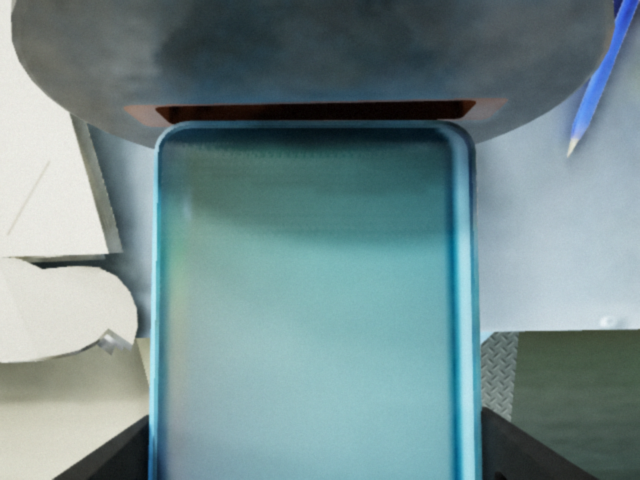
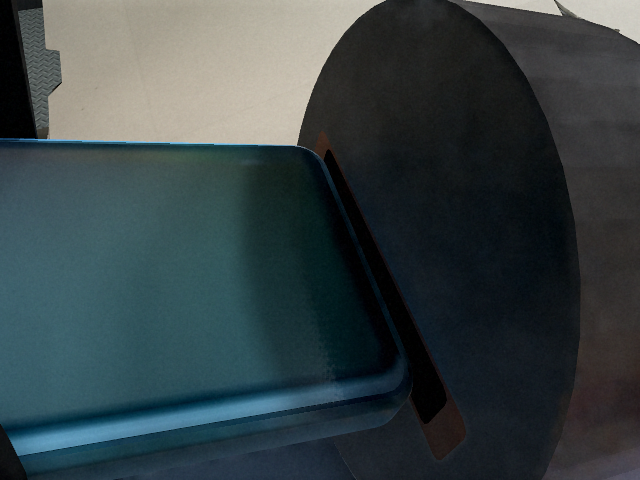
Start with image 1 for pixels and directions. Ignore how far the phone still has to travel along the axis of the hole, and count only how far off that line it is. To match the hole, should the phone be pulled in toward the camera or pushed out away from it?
Pushed out
